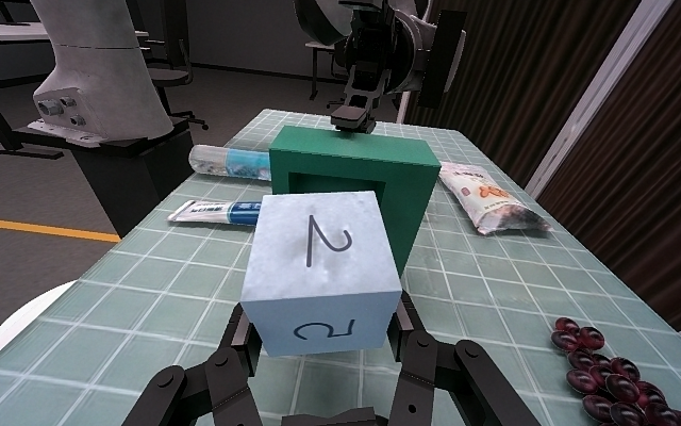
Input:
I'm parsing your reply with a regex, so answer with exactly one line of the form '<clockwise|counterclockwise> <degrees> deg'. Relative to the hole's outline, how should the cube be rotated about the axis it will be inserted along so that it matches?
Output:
clockwise 5 deg
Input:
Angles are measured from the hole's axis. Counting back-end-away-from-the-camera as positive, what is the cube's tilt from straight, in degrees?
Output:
6 degrees
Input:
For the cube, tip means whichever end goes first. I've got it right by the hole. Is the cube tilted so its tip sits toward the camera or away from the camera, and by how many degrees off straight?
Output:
Tip toward the camera, 6°
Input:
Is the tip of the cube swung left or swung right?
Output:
It's swung left.
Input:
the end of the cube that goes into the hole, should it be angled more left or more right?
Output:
right
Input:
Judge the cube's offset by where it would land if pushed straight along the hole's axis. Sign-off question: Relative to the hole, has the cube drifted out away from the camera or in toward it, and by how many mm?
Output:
In toward the camera, 3.0 mm
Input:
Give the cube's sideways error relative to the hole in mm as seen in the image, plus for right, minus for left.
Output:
-7.7 mm
